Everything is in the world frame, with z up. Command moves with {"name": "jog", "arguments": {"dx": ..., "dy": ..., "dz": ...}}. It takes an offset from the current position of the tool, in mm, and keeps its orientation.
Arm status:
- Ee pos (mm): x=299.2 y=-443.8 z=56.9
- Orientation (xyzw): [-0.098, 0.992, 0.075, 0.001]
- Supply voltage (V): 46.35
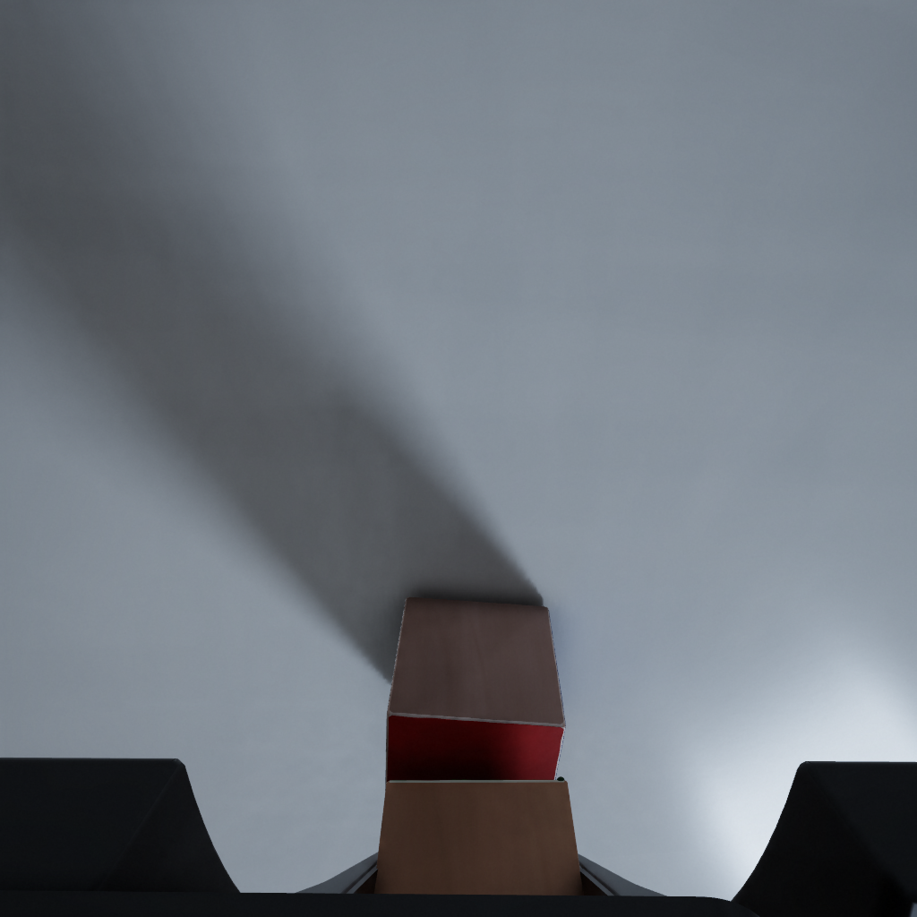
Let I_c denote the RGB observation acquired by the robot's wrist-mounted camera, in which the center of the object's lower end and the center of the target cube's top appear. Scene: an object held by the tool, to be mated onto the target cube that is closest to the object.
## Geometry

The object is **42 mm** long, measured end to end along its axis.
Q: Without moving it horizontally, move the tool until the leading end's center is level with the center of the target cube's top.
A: {"name": "jog", "arguments": {"dx": 0.0, "dy": 0.0, "dz": -7.6}}
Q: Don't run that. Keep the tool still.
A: {"name": "jog", "arguments": {"dx": 0.0, "dy": 0.0, "dz": 0.0}}
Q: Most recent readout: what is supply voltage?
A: 46.35 V
